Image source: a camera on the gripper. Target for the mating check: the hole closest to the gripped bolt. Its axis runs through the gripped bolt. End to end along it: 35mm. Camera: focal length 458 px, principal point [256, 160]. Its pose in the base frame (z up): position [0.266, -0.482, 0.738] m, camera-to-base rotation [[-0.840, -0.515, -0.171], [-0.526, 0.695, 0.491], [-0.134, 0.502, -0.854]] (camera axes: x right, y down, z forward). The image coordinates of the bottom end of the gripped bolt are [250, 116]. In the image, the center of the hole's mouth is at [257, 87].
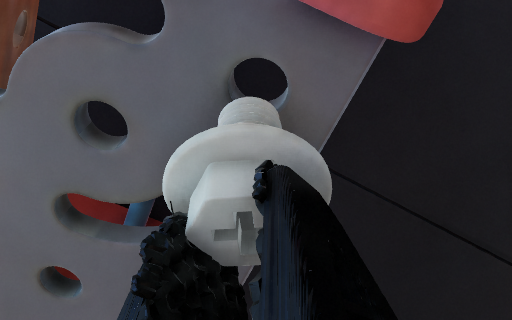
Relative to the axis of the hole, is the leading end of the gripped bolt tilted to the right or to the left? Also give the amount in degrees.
Left, 10.3 deg

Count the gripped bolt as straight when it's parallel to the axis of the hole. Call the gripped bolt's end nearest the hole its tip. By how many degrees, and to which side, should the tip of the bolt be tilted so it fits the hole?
10.3° to the right

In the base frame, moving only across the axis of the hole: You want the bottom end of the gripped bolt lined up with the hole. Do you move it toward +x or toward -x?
+x

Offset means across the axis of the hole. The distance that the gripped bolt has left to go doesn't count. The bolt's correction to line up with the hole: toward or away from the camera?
Toward

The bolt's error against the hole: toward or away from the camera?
Away

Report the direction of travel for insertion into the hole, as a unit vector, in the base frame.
[0.00, 0.00, -1.00]

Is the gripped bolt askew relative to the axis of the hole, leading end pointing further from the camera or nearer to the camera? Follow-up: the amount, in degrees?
Nearer, 9.7 deg

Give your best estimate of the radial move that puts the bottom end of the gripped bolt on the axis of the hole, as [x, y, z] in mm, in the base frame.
[1.4, -3.1, 0.0]

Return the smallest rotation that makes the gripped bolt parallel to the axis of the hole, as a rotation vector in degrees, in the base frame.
[7, 12, 0]

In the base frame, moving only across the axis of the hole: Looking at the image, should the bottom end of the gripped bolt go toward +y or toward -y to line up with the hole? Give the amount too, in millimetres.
-y, 3.1 mm
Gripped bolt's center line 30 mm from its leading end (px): [247, 211]
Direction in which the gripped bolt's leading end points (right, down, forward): [0.01, -0.68, 0.73]
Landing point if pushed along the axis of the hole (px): [256, 99]
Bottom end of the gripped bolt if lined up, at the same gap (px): [252, 103]
